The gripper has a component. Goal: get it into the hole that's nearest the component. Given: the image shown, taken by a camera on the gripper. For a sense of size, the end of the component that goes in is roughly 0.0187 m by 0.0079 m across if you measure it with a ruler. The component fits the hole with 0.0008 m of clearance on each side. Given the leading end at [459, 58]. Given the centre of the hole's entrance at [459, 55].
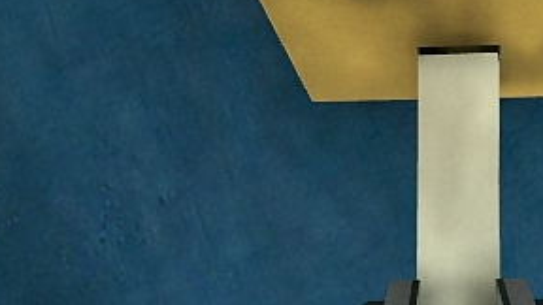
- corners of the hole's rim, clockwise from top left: [416, 47], [501, 44], [499, 63], [419, 65]
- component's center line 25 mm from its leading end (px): [459, 161]
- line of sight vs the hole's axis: 62°
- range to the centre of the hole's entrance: 17.2 cm
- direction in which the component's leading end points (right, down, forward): [0.00, -1.00, 0.08]
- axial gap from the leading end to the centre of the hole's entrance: 3.0 mm
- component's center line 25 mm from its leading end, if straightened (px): [460, 156]
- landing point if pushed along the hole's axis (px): [459, 47]

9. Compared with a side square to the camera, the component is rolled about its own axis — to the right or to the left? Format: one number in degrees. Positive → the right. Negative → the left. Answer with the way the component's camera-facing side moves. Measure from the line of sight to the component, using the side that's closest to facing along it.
-5

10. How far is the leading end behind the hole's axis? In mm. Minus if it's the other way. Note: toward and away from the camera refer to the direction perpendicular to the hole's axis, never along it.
-4.0

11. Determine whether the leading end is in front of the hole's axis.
yes

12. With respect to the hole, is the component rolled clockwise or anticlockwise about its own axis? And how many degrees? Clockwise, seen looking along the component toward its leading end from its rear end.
anticlockwise, 5°

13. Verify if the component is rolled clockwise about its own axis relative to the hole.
no

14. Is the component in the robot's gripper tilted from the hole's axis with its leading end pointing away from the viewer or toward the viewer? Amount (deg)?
toward, 11°

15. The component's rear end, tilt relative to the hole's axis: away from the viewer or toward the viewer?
away
